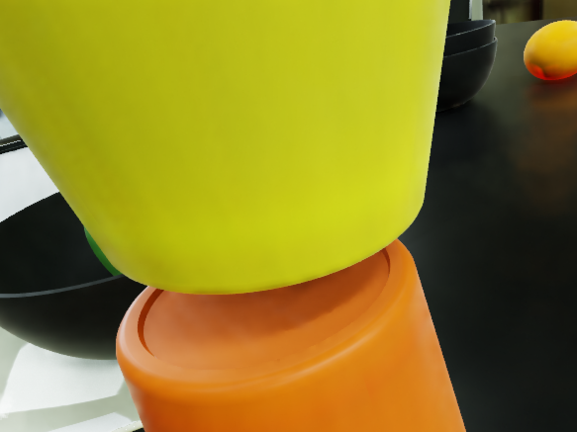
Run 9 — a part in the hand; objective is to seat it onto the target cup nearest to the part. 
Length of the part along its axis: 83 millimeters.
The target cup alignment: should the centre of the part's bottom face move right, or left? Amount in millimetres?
left, 4.7 mm
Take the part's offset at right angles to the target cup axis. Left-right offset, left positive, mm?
-4.7 mm
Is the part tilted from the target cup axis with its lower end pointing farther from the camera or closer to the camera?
farther
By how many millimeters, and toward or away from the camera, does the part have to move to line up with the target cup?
4.4 mm toward the camera.
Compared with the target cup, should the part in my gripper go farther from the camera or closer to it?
It should go closer to the camera.
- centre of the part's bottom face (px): [271, 210]
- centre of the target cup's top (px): [265, 280]
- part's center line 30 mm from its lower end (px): [227, 19]
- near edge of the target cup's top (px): [291, 374]
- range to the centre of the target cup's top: 8.4 cm
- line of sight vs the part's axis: 67°
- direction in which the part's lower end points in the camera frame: [0.10, 0.82, 0.56]
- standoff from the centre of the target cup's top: 11.1 mm
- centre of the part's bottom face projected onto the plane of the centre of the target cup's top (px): [286, 262]
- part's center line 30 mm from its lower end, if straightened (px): [213, 21]
